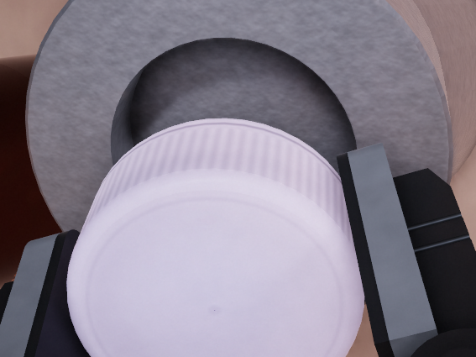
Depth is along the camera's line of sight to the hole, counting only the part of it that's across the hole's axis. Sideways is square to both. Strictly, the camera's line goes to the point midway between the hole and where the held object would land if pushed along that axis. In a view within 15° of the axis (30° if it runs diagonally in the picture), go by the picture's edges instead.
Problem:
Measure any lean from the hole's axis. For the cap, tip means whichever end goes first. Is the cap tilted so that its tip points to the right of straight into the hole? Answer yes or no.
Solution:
no
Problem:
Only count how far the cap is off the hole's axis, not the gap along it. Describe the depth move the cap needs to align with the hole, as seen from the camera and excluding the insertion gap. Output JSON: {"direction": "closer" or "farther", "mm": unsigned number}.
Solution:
{"direction": "closer", "mm": 5}
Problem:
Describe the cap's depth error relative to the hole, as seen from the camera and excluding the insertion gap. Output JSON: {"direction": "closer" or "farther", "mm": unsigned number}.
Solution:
{"direction": "farther", "mm": 5}
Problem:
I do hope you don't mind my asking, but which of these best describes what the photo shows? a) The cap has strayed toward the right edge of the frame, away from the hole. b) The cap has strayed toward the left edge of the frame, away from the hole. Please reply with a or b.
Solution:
a
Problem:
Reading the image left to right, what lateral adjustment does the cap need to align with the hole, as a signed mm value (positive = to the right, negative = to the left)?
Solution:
-4 mm
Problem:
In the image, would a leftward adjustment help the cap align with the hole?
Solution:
Yes
